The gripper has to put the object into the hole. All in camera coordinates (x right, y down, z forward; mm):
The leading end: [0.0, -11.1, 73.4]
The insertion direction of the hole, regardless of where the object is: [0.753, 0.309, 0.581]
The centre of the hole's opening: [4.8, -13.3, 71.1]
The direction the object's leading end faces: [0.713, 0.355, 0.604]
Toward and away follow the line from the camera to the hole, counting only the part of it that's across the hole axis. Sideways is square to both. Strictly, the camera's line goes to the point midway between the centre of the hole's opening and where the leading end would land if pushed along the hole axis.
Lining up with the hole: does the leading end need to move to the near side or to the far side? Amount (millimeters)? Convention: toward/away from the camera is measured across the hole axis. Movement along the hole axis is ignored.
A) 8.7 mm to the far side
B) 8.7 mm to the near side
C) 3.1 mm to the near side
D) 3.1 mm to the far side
C
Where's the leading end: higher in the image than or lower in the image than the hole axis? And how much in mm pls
4.6 mm lower
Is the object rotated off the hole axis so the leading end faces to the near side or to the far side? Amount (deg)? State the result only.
1 degree to the far side
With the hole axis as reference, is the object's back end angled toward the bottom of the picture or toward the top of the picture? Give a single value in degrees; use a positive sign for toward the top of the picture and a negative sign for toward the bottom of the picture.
4
